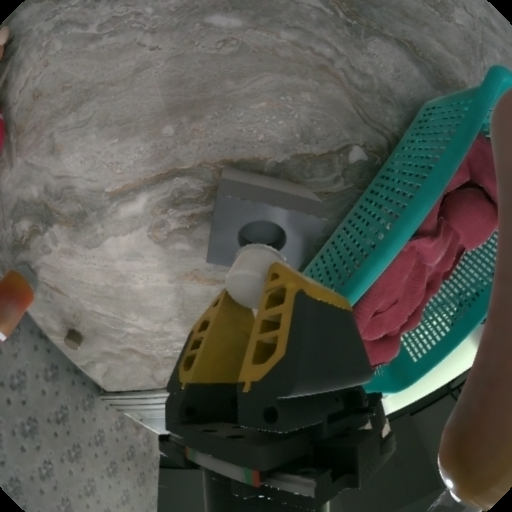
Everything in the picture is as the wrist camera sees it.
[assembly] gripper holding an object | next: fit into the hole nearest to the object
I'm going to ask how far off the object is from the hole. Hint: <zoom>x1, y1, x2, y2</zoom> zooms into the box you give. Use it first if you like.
<zoom>190, 140, 360, 310</zoom>
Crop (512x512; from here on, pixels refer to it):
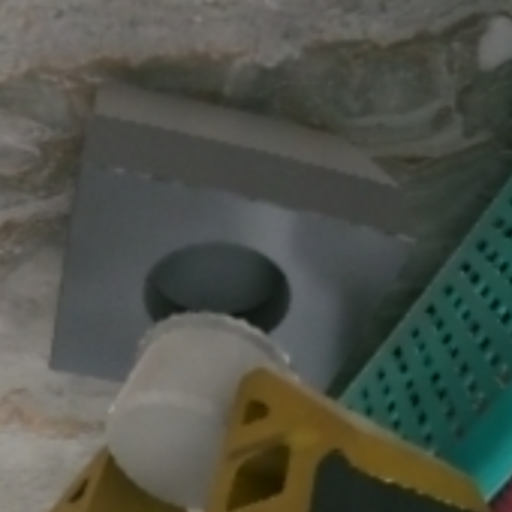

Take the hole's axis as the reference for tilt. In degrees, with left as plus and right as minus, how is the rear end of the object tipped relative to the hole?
+15.5°

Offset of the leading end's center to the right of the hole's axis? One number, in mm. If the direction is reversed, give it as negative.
0.6

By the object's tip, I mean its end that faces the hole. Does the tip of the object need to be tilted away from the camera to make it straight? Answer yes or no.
no

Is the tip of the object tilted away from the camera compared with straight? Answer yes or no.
yes

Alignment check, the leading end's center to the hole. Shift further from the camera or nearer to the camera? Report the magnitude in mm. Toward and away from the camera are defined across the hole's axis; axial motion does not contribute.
further, 16.6 mm

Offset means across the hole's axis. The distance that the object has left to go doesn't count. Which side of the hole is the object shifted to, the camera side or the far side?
The camera side, 16.6 mm.
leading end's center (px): (217, 381)
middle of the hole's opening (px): (216, 298)
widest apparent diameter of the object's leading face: 171 px
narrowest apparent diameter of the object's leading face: 121 px
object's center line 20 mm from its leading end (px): (183, 456)
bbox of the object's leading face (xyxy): [137, 311, 301, 442]
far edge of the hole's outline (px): (215, 348)
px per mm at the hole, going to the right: 4.1
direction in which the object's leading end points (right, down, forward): [0.30, -0.62, 0.73]
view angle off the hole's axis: 44.9°
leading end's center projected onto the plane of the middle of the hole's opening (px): (221, 247)
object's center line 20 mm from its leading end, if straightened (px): (214, 471)
